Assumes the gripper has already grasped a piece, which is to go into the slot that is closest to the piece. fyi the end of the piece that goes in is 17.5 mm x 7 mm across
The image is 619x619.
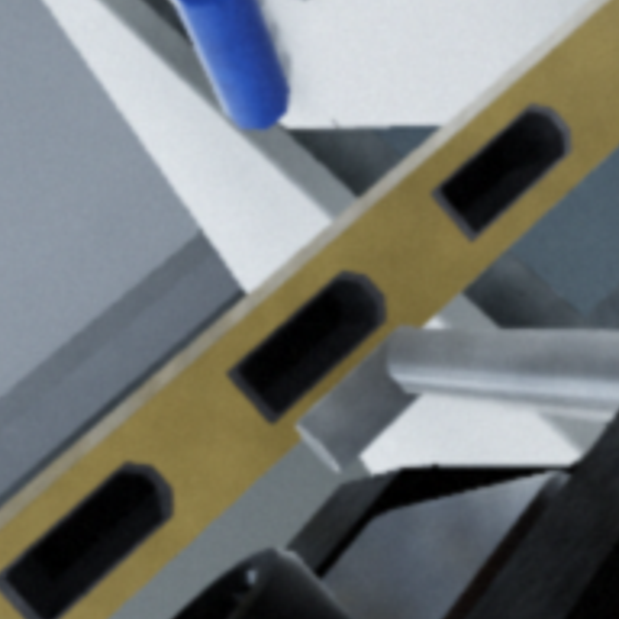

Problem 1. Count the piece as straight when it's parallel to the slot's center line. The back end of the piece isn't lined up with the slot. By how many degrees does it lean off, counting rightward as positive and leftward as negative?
+5°

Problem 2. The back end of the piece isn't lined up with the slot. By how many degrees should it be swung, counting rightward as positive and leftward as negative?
-5°

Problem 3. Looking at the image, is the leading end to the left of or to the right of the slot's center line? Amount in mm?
right, 3.7 mm

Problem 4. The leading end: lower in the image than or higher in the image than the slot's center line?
lower

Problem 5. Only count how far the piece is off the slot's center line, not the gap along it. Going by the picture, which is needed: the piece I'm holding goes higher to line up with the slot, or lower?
higher
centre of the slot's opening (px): (313, 341)
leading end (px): (368, 391)
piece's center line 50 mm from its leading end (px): (523, 417)
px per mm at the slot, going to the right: 8.0

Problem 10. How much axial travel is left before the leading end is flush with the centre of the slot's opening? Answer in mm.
Hard to tell from nearly end-on: about 4 to 24 mm. A side view would help.
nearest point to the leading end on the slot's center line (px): (337, 344)
